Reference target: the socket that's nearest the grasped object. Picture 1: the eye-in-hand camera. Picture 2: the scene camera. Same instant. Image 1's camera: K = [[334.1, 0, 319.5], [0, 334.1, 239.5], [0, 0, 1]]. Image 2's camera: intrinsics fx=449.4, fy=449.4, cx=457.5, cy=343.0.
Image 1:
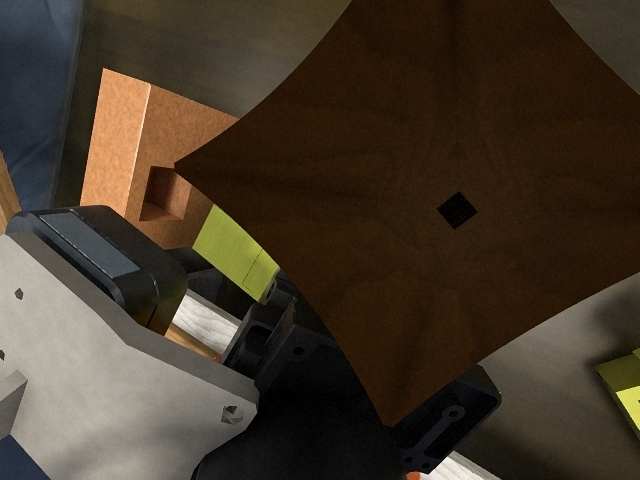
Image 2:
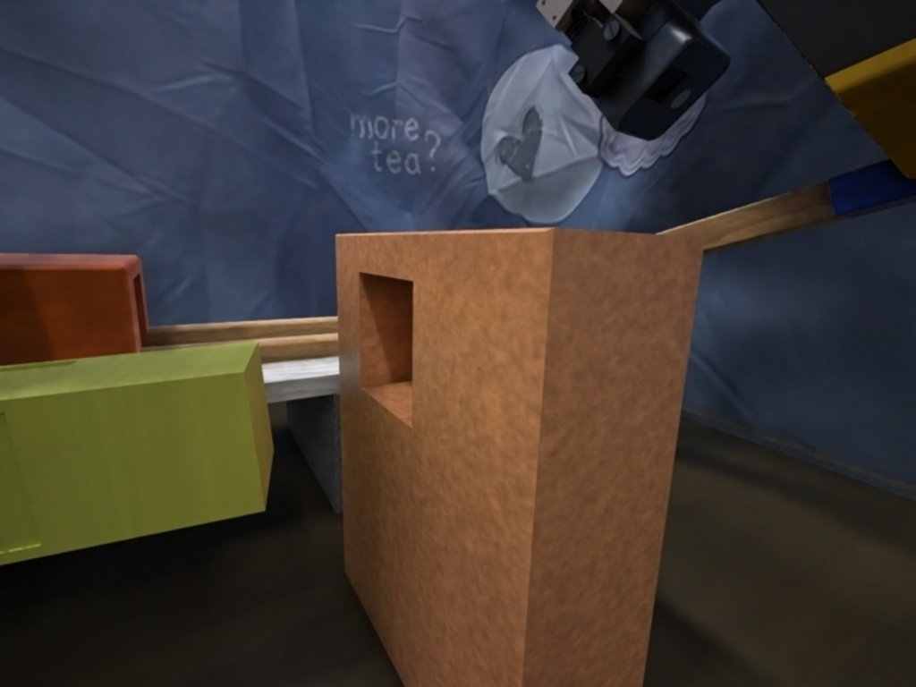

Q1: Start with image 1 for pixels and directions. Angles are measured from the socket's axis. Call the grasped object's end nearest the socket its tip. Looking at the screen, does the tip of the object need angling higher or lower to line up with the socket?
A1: Lower
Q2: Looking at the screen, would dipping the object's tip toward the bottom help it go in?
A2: Yes
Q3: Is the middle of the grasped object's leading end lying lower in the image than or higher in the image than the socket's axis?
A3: Lower
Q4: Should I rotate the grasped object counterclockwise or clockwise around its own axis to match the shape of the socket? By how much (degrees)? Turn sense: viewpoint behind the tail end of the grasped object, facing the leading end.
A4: 1 degree clockwise
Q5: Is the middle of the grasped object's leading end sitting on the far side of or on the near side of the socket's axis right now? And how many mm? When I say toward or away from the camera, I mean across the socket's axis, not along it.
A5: 18.5 mm to the far side
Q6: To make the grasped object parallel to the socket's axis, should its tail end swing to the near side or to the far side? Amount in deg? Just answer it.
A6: 8 degrees to the near side
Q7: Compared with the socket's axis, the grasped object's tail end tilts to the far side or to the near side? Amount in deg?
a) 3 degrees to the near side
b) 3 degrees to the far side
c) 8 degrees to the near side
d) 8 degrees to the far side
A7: d
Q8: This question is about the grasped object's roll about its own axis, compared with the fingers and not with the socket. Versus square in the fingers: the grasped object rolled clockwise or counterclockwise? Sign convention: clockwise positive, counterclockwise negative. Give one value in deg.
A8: +1
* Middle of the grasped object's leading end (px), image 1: [219, 224]
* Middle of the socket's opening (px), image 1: [168, 195]
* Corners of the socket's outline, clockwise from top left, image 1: [150, 165], [195, 171], [183, 219], [138, 221]
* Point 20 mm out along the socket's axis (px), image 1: [194, 207]
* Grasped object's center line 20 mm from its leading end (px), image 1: [243, 243]
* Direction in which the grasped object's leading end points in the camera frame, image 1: [-0.79, -0.58, 0.21]
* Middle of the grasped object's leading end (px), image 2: [261, 417]
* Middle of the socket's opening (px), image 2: [383, 343]
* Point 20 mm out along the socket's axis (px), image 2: [294, 351]
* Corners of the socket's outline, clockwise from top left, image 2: [358, 271], [413, 281], [412, 428], [361, 388]
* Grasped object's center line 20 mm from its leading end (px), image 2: [160, 432]
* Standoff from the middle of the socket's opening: 26.3 mm
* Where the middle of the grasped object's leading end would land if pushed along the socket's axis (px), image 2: [370, 399]
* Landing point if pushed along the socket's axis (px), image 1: [187, 208]
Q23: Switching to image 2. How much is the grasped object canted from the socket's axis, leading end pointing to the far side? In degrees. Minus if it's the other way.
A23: -14
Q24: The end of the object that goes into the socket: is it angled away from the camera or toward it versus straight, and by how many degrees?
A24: Toward the camera, 14°
